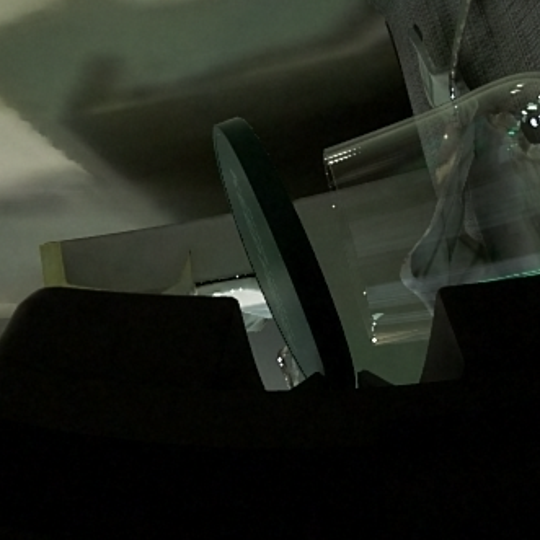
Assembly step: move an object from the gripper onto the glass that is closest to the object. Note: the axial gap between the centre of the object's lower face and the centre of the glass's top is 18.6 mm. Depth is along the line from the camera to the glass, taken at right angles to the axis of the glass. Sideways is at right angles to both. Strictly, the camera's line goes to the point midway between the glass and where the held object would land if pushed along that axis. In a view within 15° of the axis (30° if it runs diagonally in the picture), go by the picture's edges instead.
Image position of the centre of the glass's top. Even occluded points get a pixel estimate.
(346, 248)
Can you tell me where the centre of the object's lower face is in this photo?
(287, 260)
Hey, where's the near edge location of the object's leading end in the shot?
(313, 248)
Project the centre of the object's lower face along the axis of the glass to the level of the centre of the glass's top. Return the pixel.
(351, 245)
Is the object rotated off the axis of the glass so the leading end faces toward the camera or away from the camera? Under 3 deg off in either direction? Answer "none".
Away
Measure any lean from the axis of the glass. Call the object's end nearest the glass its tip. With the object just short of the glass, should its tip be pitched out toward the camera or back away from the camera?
Out toward the camera
